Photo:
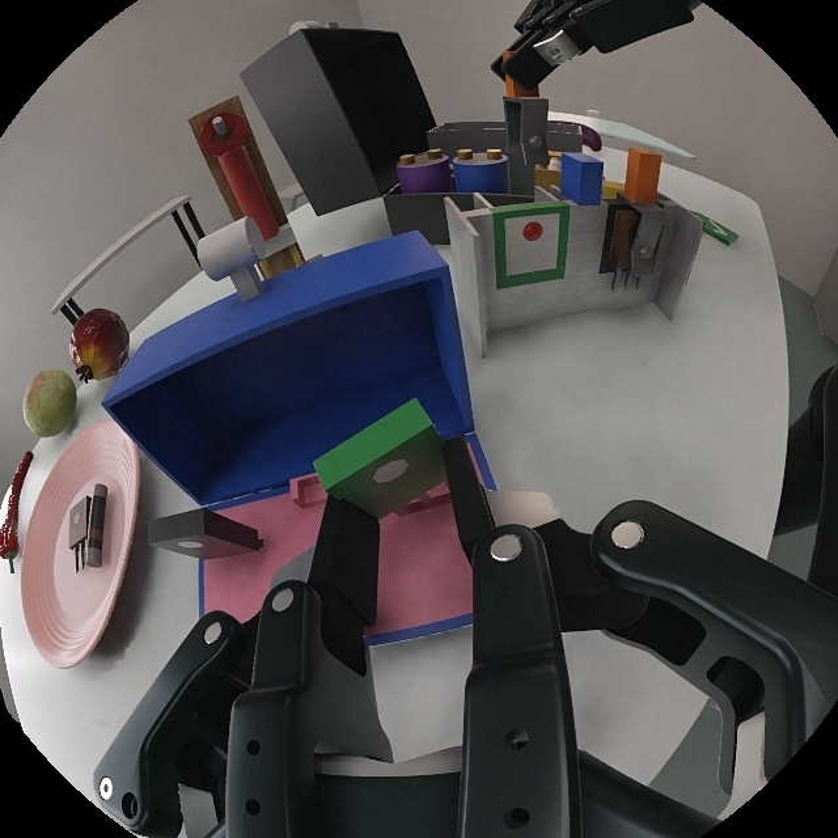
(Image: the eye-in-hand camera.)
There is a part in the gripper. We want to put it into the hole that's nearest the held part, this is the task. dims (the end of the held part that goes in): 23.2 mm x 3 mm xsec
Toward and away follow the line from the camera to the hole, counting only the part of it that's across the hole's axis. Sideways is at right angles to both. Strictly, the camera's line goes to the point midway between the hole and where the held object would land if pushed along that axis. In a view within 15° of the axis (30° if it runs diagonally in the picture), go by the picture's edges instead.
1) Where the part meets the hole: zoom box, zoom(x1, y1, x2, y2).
zoom(310, 340, 520, 550)
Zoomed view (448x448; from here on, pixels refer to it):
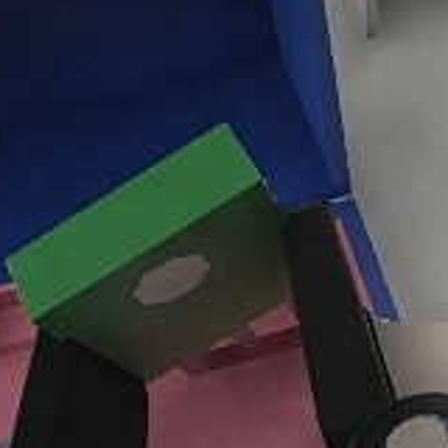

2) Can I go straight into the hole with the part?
Not yet. Swing the part's back end 8° right and 4° farther from the camera, pivoting on its leading end. Roll it 13° clockwise, as seen from its back end. Then guide it straight in.

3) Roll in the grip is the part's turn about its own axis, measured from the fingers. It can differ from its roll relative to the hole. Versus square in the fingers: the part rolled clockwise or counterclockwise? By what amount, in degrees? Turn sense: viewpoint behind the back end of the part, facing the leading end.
counterclockwise, 14°
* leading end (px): (254, 342)
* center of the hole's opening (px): (254, 348)
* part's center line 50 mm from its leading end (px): (140, 234)
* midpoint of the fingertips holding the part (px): (206, 303)
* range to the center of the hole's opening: 13.2 cm
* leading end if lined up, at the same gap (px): (252, 342)
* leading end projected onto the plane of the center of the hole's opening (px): (256, 348)
